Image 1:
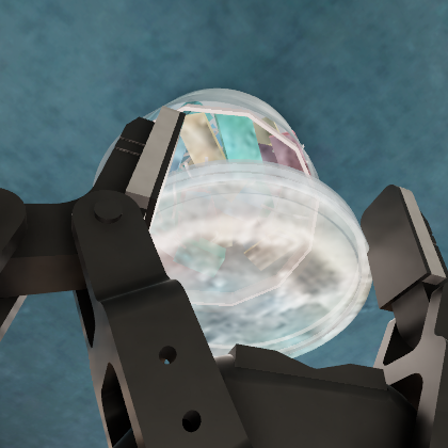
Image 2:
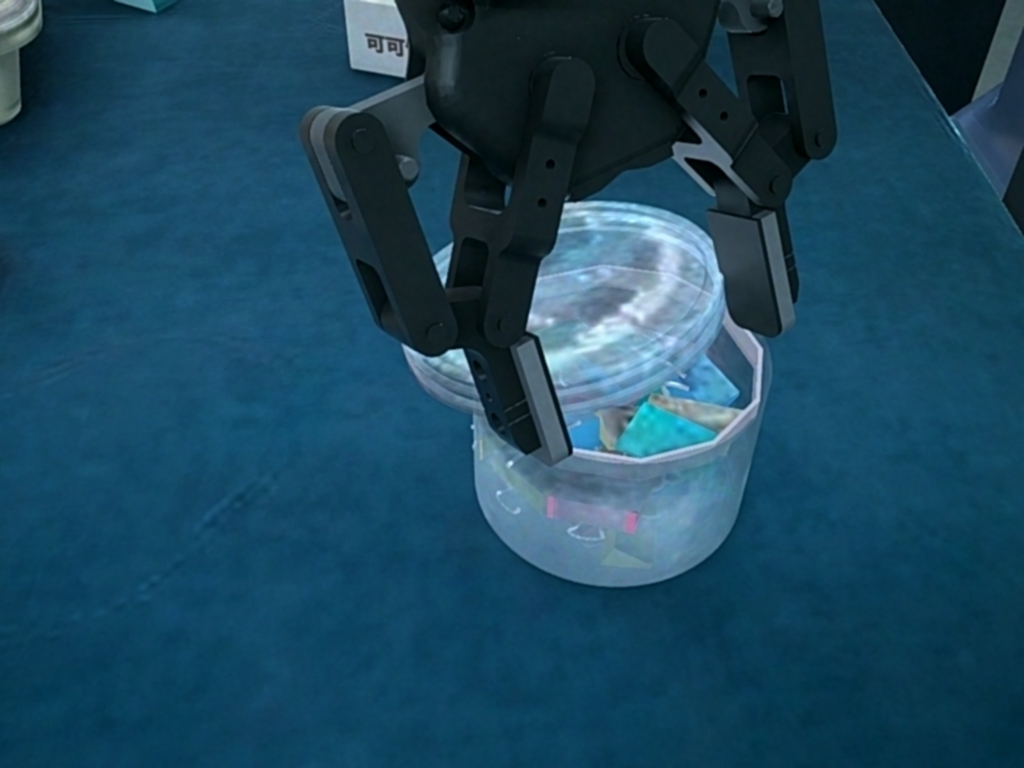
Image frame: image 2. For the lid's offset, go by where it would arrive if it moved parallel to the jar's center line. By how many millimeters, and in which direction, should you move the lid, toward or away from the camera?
2.4 mm away from the camera
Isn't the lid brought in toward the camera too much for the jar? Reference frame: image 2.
Yes
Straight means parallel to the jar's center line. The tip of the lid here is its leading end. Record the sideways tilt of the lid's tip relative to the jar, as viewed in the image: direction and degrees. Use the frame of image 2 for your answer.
Right, 12°
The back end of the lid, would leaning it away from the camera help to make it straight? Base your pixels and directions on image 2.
No
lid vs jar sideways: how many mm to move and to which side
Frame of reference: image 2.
19.5 mm, right
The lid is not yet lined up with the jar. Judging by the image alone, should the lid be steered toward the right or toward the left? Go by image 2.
Toward the right
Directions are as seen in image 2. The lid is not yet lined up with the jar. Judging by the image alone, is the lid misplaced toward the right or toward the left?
Toward the left
